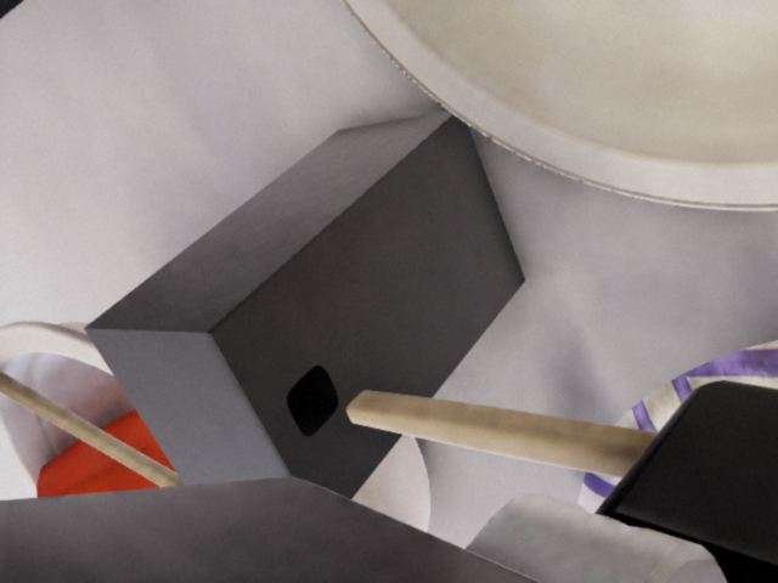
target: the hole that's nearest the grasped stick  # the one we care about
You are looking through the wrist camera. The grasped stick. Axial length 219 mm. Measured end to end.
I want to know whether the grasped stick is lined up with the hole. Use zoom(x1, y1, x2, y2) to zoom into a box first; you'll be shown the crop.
zoom(160, 150, 540, 530)
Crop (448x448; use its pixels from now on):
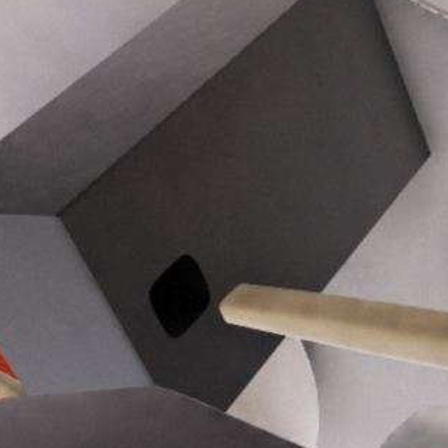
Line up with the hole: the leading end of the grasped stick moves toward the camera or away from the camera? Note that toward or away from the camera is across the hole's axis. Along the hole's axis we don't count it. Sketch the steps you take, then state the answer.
Leading end at (233, 302), hole at (180, 296)
Gap along the axis ≈ 16.3 mm
Pushed straight in, it lands at (147, 293)
Its miss has a component of 33.4 px toward the camera
Scale that way ≈ 5.15 px/mm
Offset = 33.4 / 5.15 = 6.5 mm
So: away
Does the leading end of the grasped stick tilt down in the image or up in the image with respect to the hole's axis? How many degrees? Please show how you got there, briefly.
Leading end at (233, 302)
20 mm back along its center line: (348, 322)
If it were straight, that would be at (360, 315)
The difference has a component of 7.6 px down in the image
At about 8.74 px/mm, that's 7.6 / 8.74 = 0.9 mm
Its tail end leans asin(0.9 / 20) = 3° that way, so its leading end points up in the image
So: up, 3°
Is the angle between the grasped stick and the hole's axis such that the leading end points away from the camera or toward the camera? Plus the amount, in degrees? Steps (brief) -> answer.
If it were straight, the grasped stick would be seen about 47° from end-on
It's seen about 42° from end-on
Its tail end leans 47 - 42 = 5° toward the camera, so its leading end points away from the camera
So: away, 5°
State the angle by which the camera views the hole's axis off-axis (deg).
44°
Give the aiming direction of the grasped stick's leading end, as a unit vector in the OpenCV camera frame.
[-0.68, -0.02, 0.73]
